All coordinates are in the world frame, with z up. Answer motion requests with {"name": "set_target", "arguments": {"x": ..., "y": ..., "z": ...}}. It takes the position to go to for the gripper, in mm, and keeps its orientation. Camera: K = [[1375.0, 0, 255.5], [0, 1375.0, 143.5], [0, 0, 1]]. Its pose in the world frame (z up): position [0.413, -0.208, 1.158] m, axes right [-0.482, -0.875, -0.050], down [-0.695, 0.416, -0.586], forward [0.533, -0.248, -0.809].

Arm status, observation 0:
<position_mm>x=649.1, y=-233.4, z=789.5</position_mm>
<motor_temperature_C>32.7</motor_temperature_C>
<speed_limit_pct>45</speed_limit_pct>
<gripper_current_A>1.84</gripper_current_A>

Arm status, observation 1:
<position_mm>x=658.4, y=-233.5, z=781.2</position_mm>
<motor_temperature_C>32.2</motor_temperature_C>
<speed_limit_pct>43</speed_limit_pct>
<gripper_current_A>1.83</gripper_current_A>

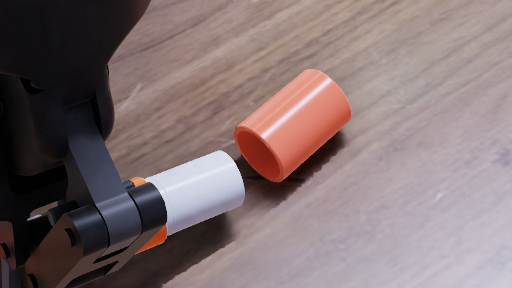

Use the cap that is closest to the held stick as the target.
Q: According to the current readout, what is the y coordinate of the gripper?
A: -233.5 mm
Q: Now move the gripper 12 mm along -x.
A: {"name": "set_target", "arguments": {"x": 646.4, "y": -233.5, "z": 781.2}}
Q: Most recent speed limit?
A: 43%
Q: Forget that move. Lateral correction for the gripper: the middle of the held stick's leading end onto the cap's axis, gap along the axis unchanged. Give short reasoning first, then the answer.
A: Now at x=658.4, y=-233.5, z=781.2
Move by x=0.9, y=0.3, z=-2.8
x: 658.4 + 0.9 = 659.3
y: -233.5 + 0.3 = -233.2
z: 781.2 - 2.8 = 778.4
Answer: {"name": "set_target", "arguments": {"x": 659.3, "y": -233.2, "z": 778.4}}
